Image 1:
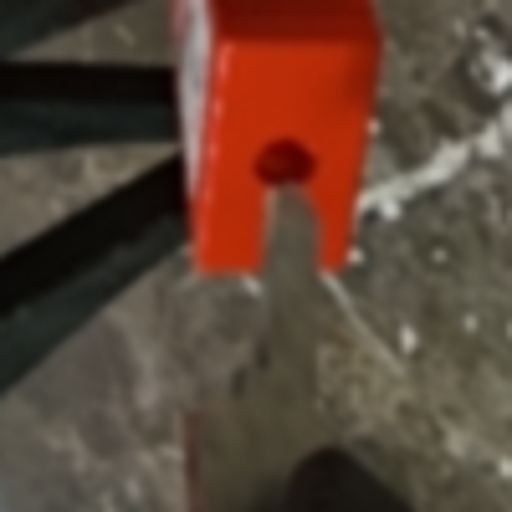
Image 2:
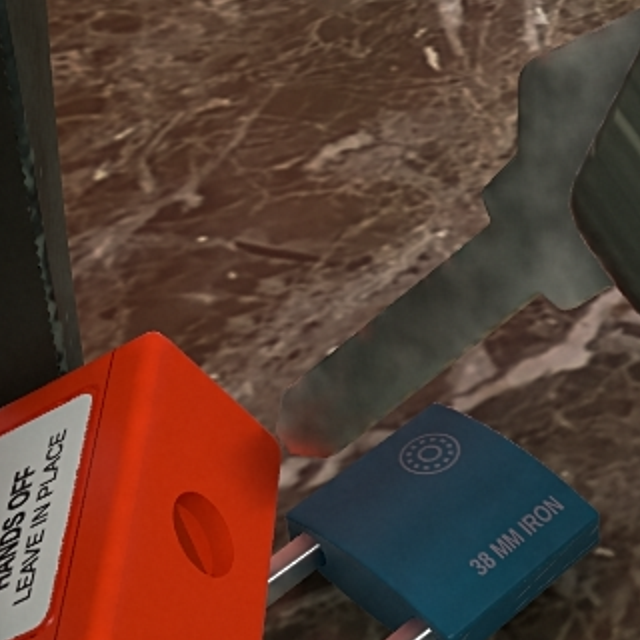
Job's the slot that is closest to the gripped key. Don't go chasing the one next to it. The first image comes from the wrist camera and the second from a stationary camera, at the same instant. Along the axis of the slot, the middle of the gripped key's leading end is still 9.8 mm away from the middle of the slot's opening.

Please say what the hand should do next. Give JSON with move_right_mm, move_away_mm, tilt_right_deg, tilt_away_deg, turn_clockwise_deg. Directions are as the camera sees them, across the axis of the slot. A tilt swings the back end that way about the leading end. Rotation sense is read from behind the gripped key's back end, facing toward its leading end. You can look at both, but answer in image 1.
{"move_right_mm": -0.2, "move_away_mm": 5.6, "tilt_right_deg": 9, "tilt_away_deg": 7, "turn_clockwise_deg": 0}

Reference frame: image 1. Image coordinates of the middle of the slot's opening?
(287, 163)

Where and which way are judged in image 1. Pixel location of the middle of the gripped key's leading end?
(293, 192)

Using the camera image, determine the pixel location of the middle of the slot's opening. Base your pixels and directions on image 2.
(203, 534)

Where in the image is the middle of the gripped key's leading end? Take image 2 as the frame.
(287, 441)

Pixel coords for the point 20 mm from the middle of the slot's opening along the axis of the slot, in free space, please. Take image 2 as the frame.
(385, 447)

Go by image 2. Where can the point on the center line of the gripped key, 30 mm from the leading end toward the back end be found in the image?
(529, 247)

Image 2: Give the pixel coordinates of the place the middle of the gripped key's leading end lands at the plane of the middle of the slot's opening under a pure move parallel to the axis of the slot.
(202, 482)

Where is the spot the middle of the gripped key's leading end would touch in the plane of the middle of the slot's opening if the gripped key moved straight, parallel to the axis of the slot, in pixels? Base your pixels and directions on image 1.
(282, 129)
